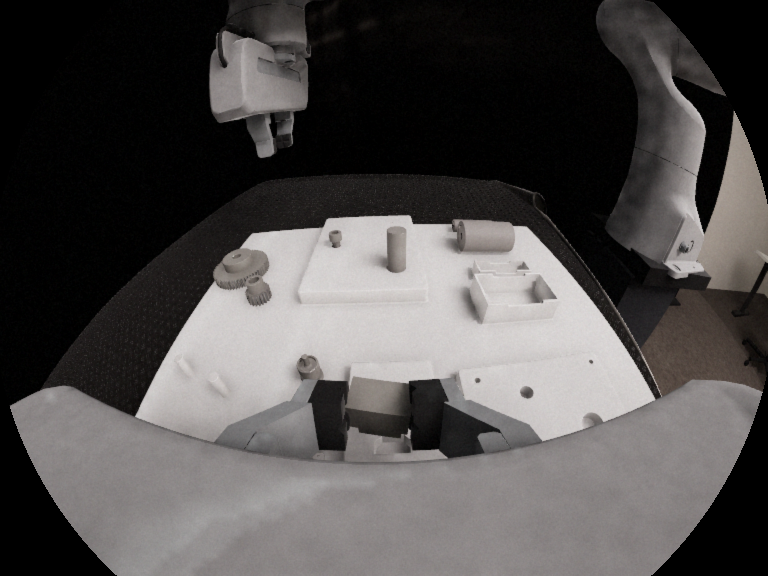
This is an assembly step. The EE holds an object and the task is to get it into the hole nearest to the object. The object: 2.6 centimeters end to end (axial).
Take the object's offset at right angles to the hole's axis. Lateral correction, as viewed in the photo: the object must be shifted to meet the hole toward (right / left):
Right
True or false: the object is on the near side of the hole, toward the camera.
True
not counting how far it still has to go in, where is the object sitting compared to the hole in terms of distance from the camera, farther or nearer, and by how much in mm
nearer, 3.0 mm
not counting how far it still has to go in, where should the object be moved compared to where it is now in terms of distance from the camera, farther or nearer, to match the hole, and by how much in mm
farther, 3.0 mm
